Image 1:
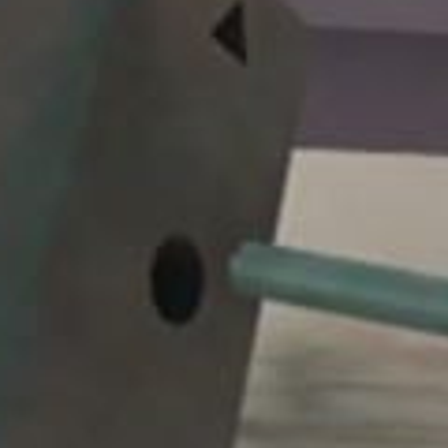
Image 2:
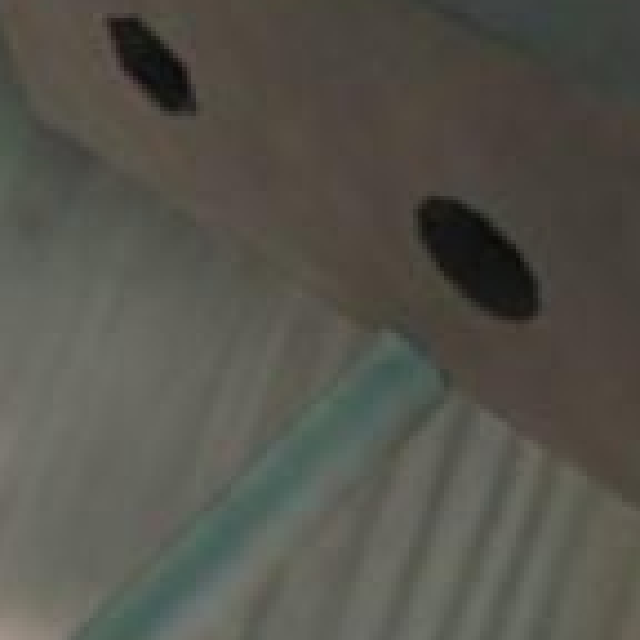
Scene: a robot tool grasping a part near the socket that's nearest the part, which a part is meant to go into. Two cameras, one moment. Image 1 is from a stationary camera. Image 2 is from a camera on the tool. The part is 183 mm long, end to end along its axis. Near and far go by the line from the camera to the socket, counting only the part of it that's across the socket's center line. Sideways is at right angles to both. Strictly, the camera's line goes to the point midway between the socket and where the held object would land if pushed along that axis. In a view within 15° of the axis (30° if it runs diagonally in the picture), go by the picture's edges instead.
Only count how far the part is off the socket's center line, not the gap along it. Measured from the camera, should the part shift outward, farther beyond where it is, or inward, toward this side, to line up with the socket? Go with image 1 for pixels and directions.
Inward
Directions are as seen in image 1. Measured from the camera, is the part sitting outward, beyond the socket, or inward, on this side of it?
Outward
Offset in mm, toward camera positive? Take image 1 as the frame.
-1.2 mm
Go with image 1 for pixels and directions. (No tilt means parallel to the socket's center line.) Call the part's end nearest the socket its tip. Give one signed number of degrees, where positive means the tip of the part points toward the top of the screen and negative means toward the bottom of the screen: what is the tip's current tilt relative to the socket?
10
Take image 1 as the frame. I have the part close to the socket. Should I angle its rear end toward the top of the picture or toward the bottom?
Top
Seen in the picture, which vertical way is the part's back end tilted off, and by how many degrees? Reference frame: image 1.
Down, 10°
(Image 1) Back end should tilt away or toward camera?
toward
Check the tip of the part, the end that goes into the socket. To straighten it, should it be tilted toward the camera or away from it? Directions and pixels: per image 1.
Away from it
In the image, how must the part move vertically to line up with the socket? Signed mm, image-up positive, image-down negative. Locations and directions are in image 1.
-1.5 mm
